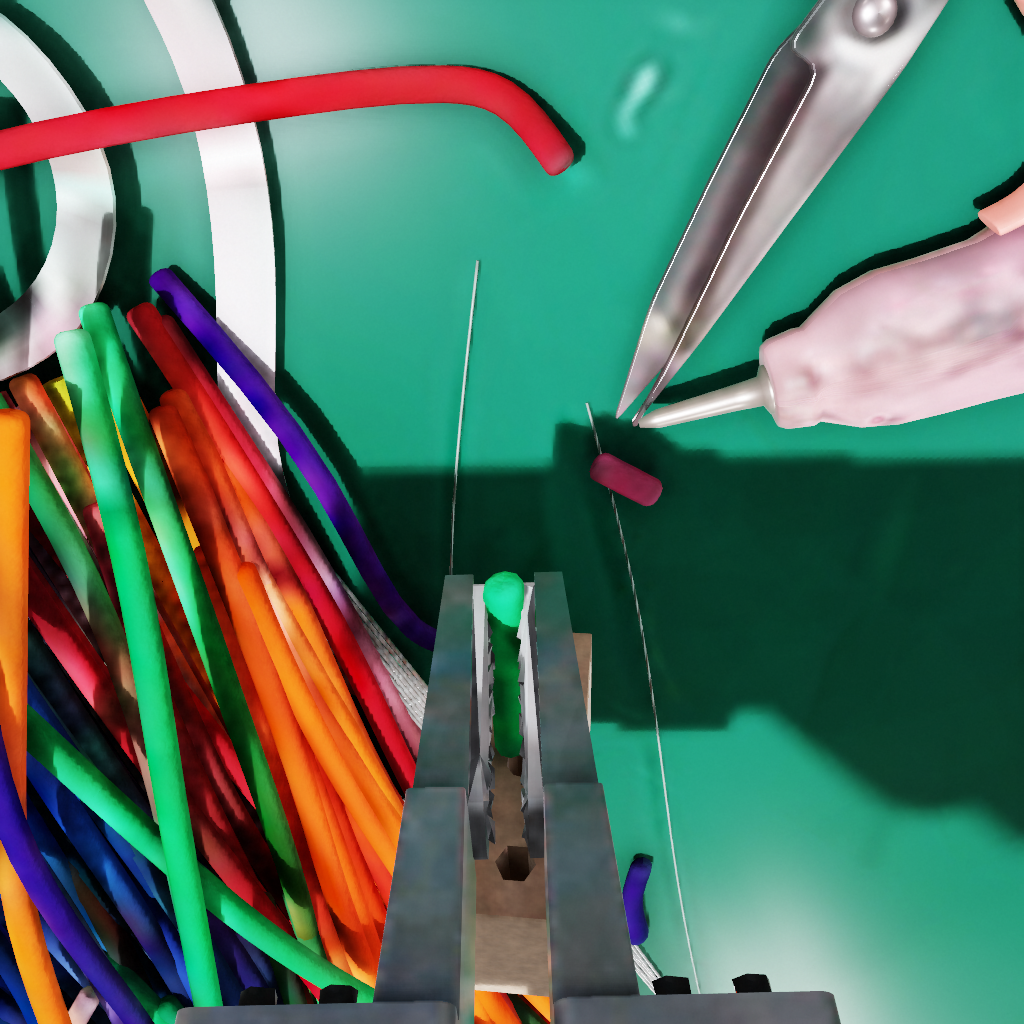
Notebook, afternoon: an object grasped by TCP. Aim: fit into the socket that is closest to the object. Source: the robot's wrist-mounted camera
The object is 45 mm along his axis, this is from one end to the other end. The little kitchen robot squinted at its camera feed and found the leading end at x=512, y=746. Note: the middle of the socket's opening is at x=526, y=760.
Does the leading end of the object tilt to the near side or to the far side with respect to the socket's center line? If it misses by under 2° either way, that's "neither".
neither
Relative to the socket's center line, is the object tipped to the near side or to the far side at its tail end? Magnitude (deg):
0.4° to the near side
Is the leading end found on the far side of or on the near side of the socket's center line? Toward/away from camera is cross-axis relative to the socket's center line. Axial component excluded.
Far side
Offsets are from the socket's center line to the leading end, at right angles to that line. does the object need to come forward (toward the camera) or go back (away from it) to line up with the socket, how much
forward, 2 mm
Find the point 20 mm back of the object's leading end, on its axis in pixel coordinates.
x=508, y=681
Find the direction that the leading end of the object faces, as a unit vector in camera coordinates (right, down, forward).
[0.03, 0.73, 0.68]
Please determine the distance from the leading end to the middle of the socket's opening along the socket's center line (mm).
1
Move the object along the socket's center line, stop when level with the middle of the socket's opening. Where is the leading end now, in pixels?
x=512, y=750
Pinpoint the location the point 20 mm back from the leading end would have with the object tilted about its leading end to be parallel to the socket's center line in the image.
x=506, y=680
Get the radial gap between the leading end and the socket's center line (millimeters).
3
